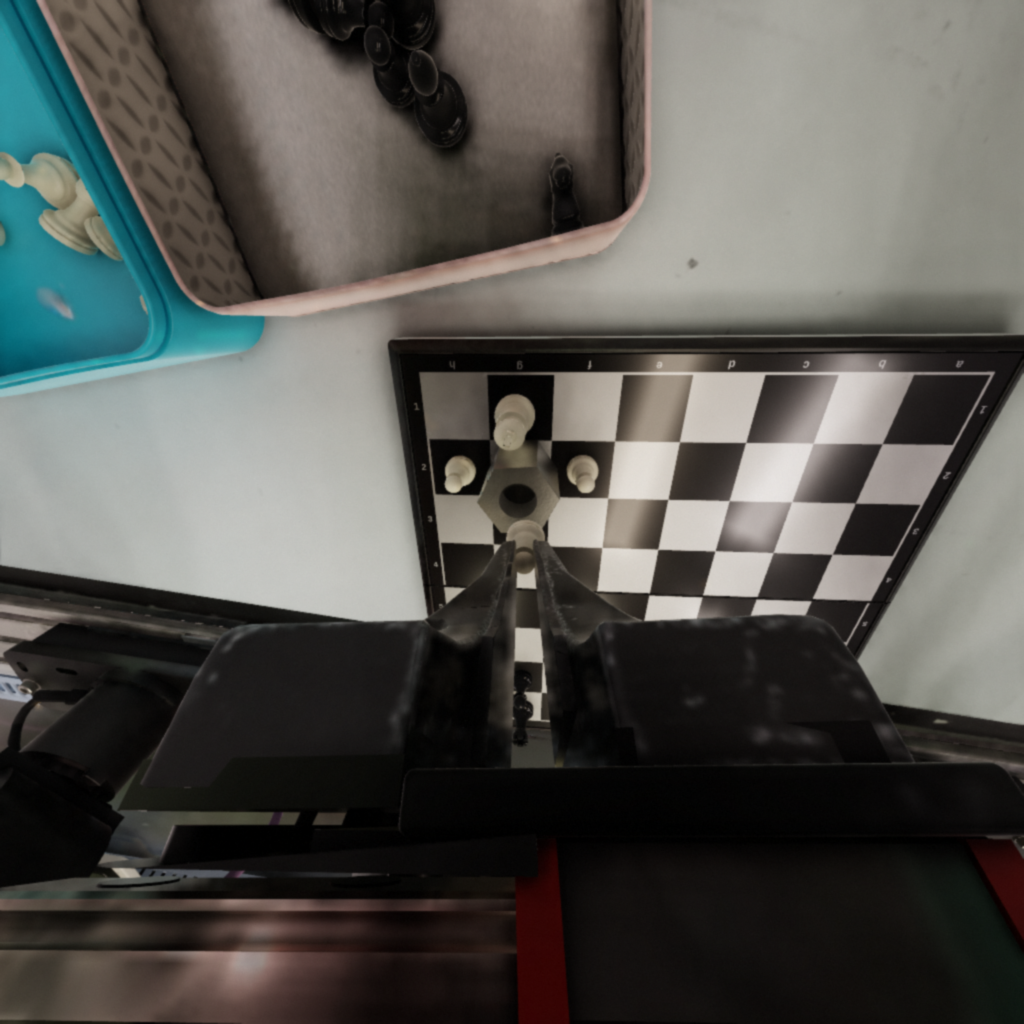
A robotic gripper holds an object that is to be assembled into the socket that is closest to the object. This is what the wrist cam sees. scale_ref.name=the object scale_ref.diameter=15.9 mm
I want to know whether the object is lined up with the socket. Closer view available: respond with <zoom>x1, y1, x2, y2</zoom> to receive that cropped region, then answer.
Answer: <zoom>460, 450, 600, 590</zoom>
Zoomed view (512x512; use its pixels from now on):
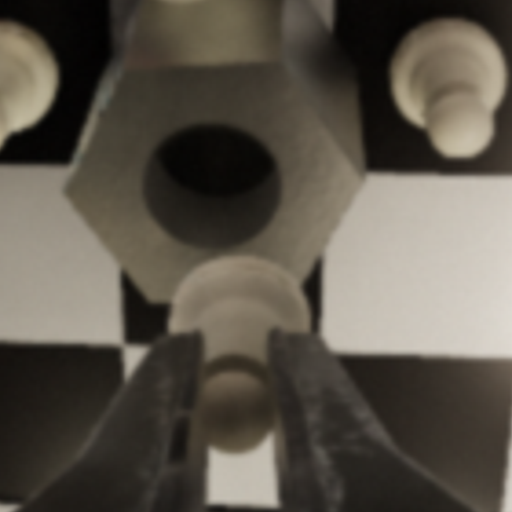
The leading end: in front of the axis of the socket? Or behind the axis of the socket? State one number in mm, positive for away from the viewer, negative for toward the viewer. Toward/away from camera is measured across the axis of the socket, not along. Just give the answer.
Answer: 9
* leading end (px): [240, 315]
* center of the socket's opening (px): [212, 187]
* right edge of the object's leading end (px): [309, 322]
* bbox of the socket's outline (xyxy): [142, 123, 281, 249]
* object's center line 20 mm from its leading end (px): [233, 411]
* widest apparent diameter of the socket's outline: 140 px
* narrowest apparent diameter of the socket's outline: 125 px
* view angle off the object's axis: 30 deg
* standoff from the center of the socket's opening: 13 mm
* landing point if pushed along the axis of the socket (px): [244, 259]
